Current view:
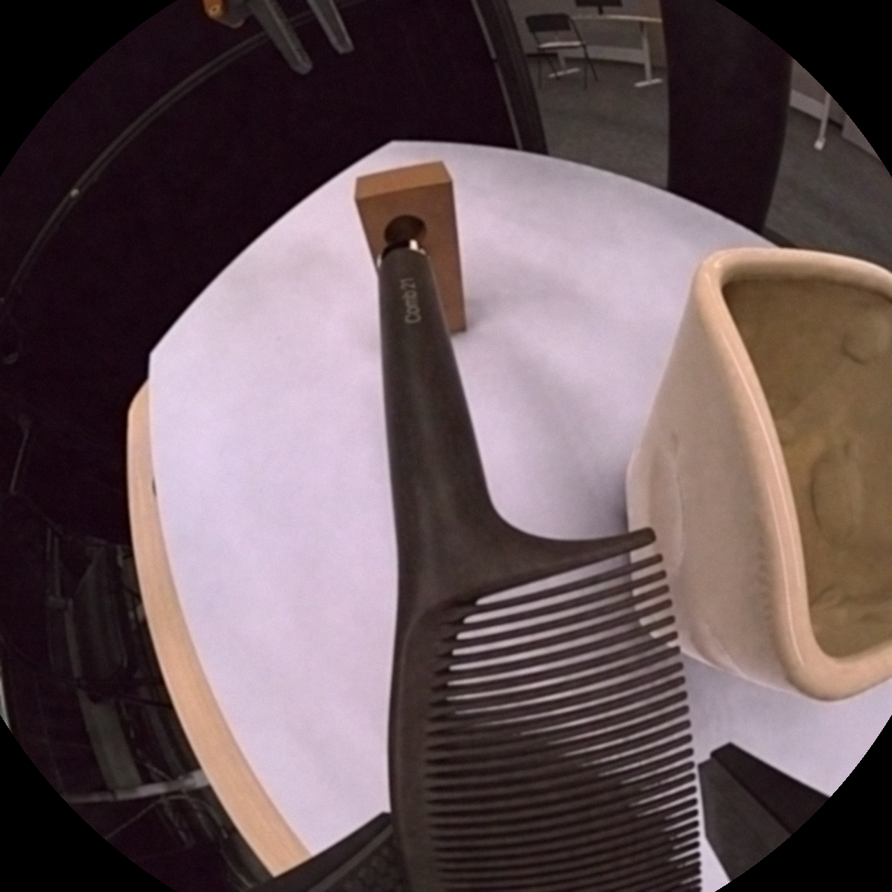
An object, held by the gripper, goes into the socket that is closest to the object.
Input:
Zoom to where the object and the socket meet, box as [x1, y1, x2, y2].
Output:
[240, 130, 580, 470]
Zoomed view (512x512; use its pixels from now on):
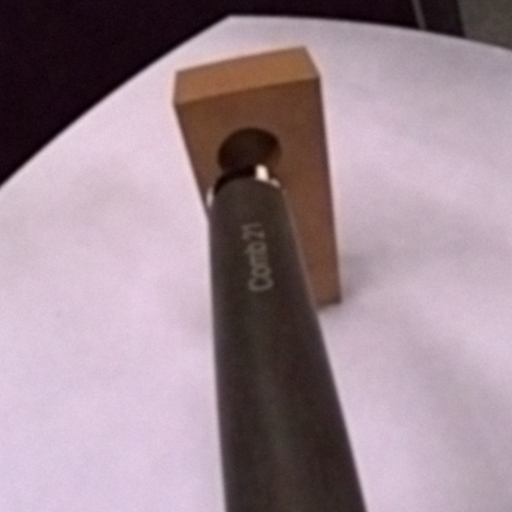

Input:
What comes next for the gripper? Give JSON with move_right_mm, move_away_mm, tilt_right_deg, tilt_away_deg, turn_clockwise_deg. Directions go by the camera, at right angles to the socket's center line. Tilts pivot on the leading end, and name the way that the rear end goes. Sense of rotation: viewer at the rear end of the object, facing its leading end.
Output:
{"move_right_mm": 2.5, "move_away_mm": 7.2, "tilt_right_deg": 0, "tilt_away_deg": 5, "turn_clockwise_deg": 0}
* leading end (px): (246, 195)
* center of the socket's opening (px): (249, 155)
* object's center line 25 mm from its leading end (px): (254, 250)
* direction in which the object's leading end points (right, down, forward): [-0.16, -0.84, 0.52]
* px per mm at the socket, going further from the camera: 2.8
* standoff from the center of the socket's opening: 33.6 mm
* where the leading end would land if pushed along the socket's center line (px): (238, 136)
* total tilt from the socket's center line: 5°
